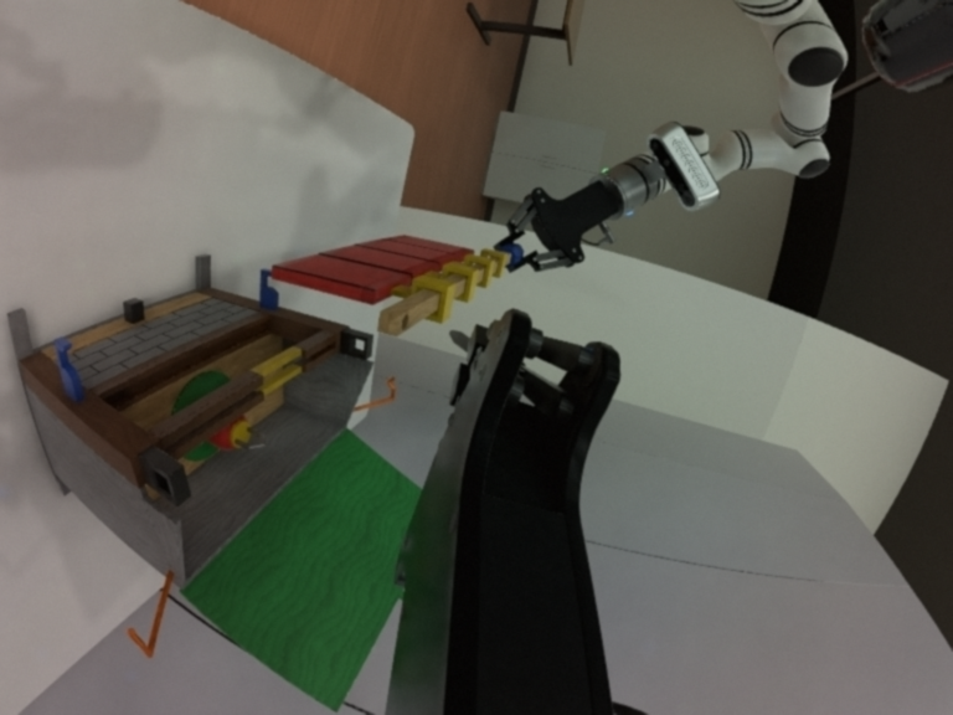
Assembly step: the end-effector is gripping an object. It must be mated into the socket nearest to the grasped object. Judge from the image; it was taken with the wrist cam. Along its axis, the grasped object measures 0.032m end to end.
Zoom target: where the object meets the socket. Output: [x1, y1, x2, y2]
[360, 260, 490, 390]
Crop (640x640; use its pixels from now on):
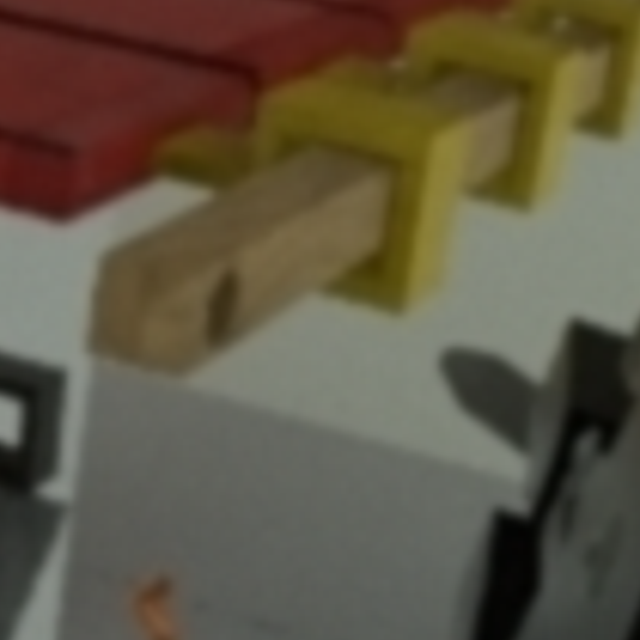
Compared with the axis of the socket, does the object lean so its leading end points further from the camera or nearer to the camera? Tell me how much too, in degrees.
17.9° further
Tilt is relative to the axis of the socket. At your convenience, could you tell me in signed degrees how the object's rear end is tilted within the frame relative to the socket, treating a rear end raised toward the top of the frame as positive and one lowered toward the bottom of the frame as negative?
-18.6°
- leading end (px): [444, 356]
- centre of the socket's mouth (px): [222, 309]
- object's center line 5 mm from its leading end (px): [488, 388]
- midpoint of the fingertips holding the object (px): [619, 482]
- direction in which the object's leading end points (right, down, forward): [-0.72, -0.54, 0.43]
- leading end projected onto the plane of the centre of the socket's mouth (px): [217, 296]
